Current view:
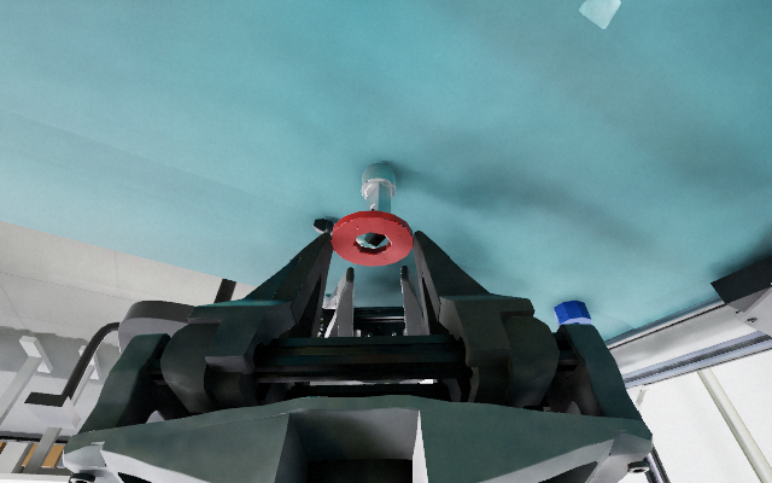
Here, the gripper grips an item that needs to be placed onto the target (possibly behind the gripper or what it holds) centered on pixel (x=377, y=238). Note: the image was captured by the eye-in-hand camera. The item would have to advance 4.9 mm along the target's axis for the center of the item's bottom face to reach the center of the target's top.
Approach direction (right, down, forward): [0.00, -0.76, 0.65]
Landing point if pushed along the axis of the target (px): (372, 230)
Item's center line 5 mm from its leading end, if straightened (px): (372, 244)
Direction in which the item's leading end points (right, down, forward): [0.00, -0.80, 0.60]
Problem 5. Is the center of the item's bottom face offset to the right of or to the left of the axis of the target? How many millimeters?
Left, 2.8 mm
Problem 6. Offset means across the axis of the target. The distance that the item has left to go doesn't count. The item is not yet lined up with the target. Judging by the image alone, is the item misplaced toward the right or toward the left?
Toward the left
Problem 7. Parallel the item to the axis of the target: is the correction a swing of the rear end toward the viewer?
Yes
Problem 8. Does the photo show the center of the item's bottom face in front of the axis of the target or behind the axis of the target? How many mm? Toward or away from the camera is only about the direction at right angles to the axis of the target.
In front, 7.1 mm
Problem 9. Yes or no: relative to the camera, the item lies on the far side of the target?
No
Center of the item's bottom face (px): (372, 237)
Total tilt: 4°
